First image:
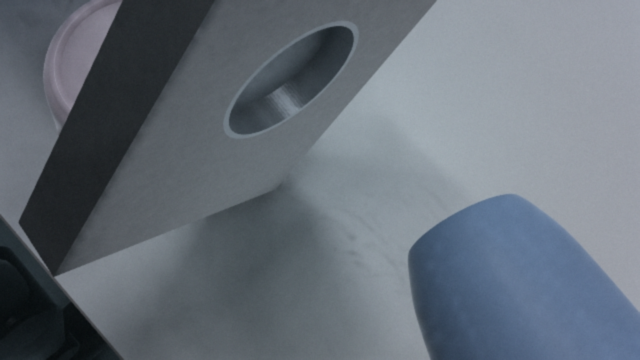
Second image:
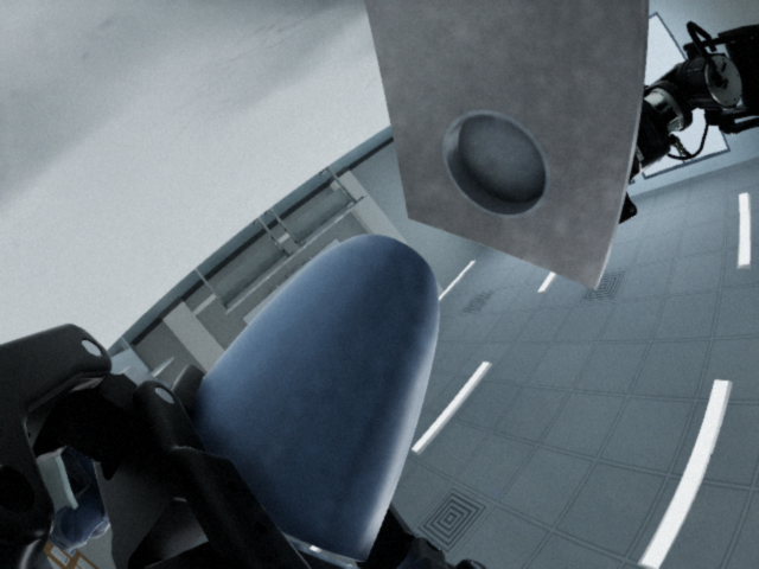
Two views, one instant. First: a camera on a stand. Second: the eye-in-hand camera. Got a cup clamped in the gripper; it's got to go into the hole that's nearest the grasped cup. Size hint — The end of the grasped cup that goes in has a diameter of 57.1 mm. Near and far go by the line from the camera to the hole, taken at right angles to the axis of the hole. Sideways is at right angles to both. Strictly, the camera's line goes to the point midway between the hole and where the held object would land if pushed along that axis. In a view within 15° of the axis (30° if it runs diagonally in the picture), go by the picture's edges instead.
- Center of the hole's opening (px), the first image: [292, 83]
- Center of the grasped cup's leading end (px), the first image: [464, 228]
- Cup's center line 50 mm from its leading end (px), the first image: [537, 355]
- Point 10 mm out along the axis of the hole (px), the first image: [308, 101]
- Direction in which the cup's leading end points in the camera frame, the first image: [-0.39, -0.81, 0.43]
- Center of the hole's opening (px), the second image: [493, 167]
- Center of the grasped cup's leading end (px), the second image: [386, 274]
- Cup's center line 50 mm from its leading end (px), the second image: [336, 366]
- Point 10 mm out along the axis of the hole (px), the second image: [485, 174]
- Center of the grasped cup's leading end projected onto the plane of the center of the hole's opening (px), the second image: [481, 182]
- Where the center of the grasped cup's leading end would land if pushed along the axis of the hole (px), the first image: [321, 58]

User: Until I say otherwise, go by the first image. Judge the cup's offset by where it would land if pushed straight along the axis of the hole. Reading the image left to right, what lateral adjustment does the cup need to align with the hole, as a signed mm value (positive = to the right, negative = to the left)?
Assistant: -15 mm

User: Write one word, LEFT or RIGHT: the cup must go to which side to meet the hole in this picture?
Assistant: LEFT

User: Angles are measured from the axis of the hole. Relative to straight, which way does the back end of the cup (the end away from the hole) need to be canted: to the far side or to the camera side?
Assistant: Far side

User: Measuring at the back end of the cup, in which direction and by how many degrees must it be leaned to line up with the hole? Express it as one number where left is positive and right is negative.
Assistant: -10.2°

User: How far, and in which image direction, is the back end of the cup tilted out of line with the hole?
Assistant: 10.2° to the left
